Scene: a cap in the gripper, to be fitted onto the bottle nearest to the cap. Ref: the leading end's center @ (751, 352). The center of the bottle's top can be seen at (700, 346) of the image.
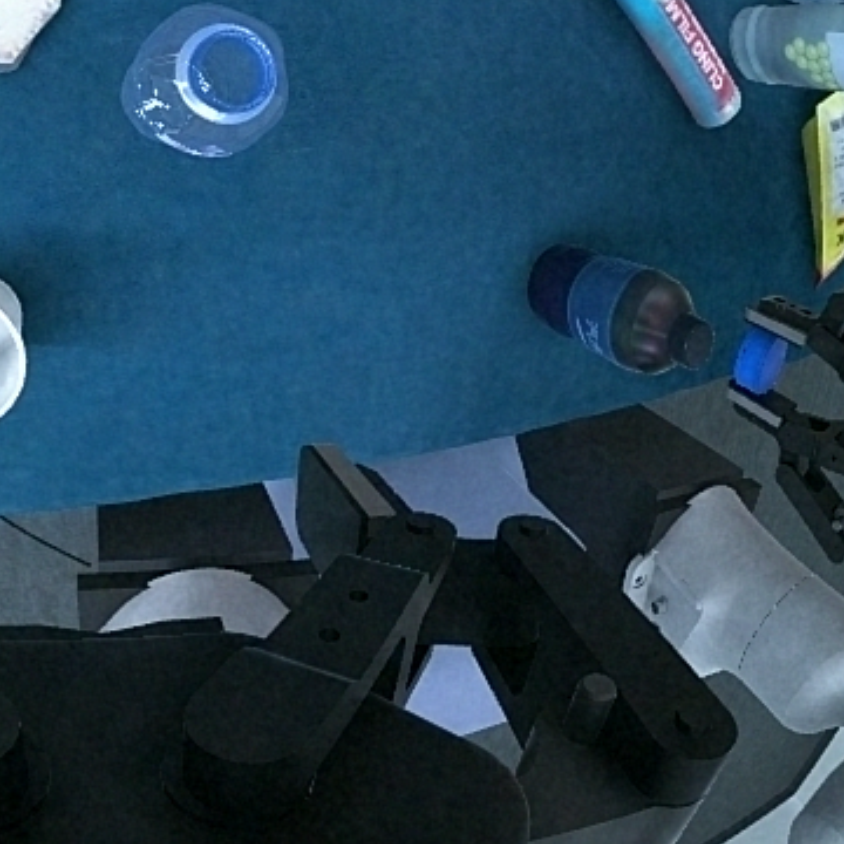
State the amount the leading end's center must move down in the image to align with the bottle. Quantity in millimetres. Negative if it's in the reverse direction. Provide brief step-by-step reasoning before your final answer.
Leading end at (751, 352), bottle at (700, 346)
Gap along the axis ≈ 38.9 mm
Pushed straight on, it lands at (701, 329)
Its miss has a component of 15.8 px up in the image
Scale that way ≈ 1.86 px/mm
Offset = 15.8 / 1.86 = 8.5 mm
So: +8.5

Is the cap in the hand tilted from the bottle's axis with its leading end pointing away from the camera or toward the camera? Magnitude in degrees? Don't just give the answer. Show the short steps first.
If it were straight, the cap would be seen about 57° from end-on
It's seen about 68° from end-on
Its rear end leans 68 - 57 = 11° away from the camera, so its leading end points toward the camera
So: 11° toward
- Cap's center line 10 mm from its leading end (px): (766, 360)
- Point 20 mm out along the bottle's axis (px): (725, 358)
